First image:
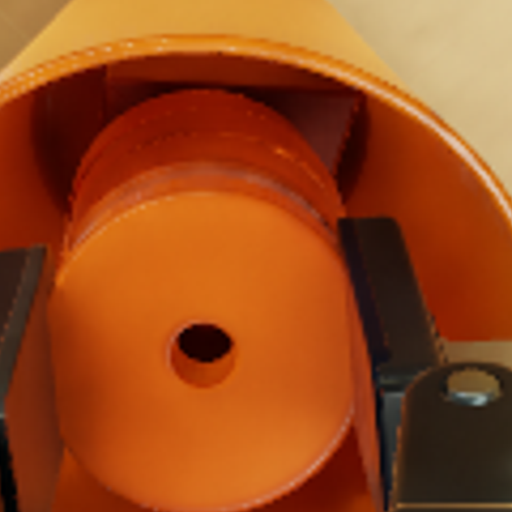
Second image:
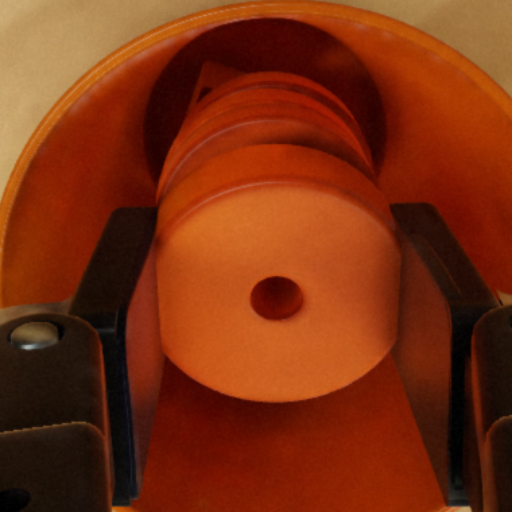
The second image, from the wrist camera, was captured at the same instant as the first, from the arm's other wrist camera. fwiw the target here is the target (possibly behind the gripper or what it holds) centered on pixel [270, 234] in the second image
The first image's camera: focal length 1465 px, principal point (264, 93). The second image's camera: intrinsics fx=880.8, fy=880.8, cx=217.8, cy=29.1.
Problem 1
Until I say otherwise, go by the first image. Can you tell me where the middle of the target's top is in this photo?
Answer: (206, 302)

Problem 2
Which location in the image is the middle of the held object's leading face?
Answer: (206, 331)

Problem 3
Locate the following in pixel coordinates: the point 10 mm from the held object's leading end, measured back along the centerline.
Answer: (204, 356)

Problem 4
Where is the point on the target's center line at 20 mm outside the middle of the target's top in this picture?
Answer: (206, 388)

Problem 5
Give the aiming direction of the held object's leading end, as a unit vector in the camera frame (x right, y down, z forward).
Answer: [-0.03, -0.10, 0.99]

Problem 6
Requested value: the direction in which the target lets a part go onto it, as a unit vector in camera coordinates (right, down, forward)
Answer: [-0.04, -0.33, 0.94]

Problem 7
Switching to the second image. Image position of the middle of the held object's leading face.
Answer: (272, 253)

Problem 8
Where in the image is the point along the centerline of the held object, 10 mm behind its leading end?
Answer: (275, 298)

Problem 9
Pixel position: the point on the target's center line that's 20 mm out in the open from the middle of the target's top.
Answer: (276, 290)

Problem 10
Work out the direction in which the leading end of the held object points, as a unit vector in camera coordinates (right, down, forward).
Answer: [0.02, -0.37, 0.93]

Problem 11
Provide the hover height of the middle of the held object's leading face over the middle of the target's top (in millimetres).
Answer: 7

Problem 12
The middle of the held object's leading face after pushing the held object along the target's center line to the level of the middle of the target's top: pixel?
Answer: (270, 234)

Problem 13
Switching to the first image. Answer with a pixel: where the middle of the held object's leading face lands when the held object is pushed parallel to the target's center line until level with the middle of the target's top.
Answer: (206, 302)

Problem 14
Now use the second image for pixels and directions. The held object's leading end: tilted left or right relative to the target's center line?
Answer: right

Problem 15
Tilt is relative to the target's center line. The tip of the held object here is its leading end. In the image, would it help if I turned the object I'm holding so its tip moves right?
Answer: No

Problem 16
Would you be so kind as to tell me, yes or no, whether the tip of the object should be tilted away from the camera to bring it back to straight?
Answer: Yes

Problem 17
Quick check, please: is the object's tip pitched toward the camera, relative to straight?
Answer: Yes

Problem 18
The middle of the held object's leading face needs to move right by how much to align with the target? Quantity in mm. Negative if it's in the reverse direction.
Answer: 0
